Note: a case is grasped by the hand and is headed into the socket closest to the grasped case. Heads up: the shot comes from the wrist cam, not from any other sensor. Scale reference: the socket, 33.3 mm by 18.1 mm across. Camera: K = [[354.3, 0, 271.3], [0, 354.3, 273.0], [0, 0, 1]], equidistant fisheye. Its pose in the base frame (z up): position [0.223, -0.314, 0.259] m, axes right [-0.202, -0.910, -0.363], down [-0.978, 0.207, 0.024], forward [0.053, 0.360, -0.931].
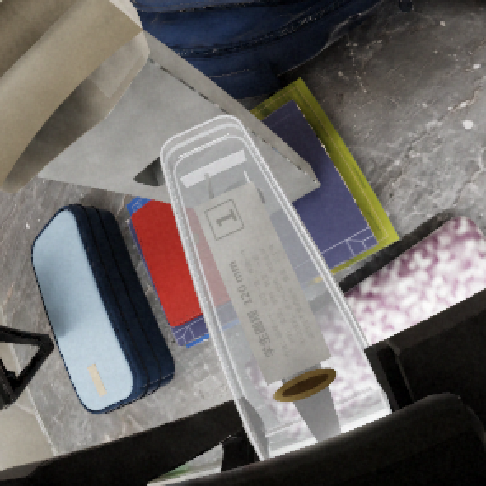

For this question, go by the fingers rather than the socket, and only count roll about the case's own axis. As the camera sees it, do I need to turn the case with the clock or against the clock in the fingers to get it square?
against

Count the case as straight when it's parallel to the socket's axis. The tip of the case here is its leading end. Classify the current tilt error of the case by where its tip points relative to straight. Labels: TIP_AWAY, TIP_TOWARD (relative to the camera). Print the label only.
TIP_AWAY

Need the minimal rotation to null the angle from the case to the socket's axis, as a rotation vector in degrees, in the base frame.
[1, -3, 0]

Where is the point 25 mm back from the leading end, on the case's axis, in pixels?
[222, 190]

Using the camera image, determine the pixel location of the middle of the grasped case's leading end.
[199, 135]

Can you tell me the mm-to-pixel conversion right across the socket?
2.5

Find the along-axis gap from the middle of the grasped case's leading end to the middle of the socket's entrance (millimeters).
1.3

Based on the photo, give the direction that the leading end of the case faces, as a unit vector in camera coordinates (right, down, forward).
[-0.40, -0.90, 0.18]

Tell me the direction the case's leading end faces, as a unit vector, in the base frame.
[0.97, 0.24, -0.05]

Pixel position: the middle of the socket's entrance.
[174, 161]

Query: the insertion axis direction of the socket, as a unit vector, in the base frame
[0.97, 0.24, 0.00]

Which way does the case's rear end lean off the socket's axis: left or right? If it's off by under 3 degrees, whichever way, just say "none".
none

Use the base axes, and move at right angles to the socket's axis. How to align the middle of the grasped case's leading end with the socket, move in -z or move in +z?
-z

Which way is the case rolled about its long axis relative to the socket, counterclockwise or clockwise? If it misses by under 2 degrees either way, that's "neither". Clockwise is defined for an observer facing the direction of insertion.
clockwise

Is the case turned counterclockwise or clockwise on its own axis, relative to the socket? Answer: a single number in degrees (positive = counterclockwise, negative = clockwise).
-21

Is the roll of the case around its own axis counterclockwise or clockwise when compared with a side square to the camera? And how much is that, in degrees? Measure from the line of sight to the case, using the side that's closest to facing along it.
2 degrees counterclockwise

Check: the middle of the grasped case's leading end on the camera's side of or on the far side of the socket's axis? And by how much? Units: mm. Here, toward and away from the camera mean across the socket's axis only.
12.6 mm to the camera's side

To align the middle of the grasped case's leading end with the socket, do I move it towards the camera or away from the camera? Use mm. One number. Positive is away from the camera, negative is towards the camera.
12.6

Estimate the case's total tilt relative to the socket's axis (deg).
3
